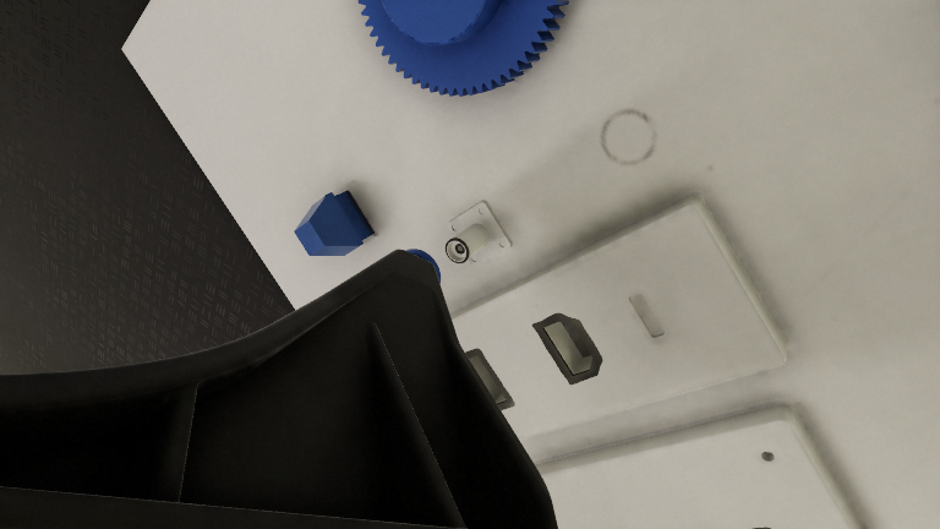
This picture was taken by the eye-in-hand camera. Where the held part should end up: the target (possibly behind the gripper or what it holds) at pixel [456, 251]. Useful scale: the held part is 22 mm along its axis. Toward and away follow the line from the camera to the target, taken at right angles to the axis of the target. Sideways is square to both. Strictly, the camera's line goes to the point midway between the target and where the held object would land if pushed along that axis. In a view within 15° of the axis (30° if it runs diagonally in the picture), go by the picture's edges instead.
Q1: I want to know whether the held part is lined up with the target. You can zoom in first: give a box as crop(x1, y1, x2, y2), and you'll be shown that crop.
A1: crop(370, 190, 500, 320)
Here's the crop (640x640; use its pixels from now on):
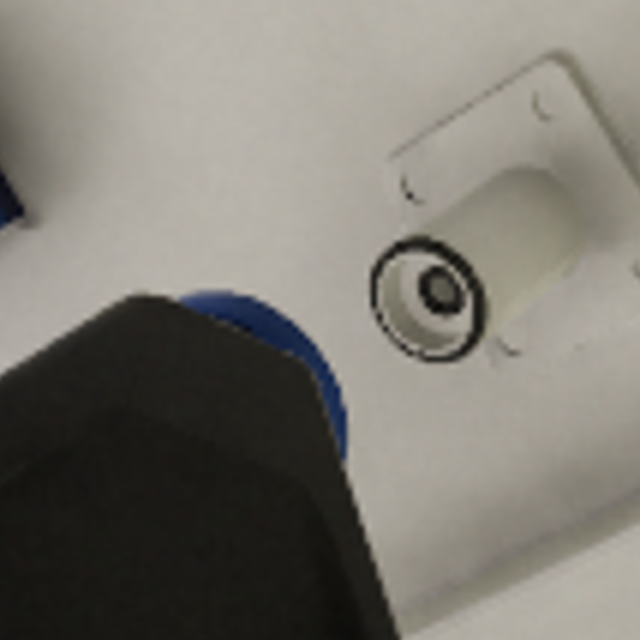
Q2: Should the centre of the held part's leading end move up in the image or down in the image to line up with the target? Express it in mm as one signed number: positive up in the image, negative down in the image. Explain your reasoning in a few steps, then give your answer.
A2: Leading end at [237, 411], target at [424, 303]
Gap along the axis ≈ 20.8 mm
Pushed straight on, it lands at [411, 283]
Its miss has a component of 24.1 px up in the image
Scale that way ≈ 16.01 px/mm
Offset = 24.1 / 16.01 = 1.5 mm
So: -1.5
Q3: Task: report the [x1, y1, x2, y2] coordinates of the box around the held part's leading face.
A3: [126, 288, 352, 530]
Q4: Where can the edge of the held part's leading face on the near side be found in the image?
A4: [324, 346]
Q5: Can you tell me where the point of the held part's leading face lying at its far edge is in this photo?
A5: [154, 472]
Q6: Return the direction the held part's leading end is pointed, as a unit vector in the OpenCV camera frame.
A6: [0.40, -0.31, 0.86]
